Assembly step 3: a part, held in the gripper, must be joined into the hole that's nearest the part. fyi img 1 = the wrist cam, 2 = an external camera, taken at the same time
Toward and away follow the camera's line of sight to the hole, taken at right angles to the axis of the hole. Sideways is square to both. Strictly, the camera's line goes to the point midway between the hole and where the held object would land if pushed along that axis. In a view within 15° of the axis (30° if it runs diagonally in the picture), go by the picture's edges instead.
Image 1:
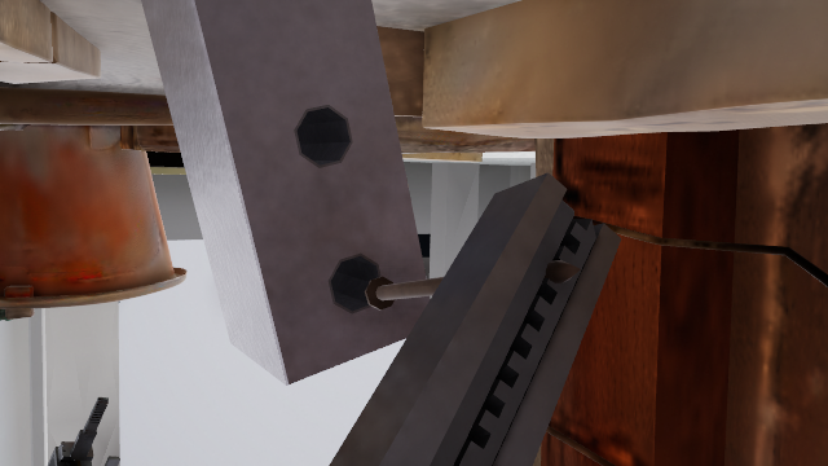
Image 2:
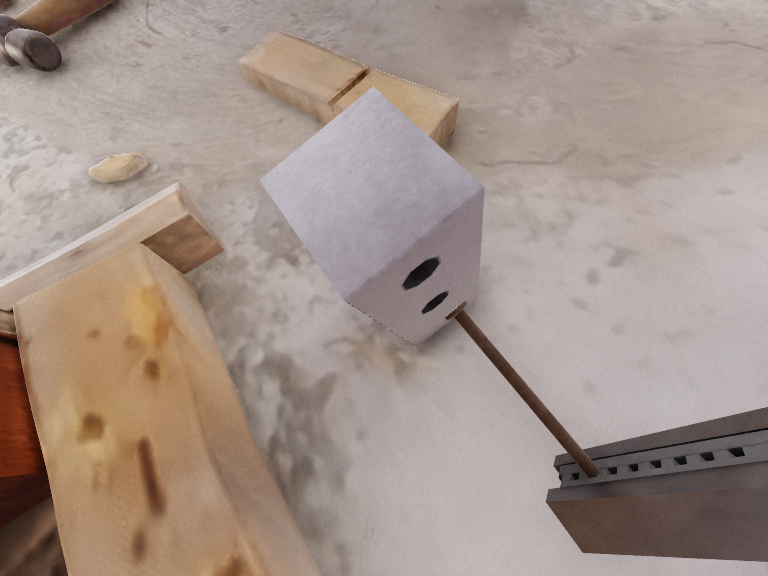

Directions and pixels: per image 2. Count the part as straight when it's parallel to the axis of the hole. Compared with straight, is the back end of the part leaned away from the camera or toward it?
Away from the camera
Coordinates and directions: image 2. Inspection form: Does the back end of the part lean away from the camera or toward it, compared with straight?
The back end leans 13° away from the camera.
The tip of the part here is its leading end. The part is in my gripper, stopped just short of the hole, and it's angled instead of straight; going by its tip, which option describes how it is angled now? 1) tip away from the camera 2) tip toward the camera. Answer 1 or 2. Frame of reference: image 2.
2
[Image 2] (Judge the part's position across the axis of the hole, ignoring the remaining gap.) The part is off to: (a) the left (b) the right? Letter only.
b
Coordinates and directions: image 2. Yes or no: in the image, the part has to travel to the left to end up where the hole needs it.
Yes
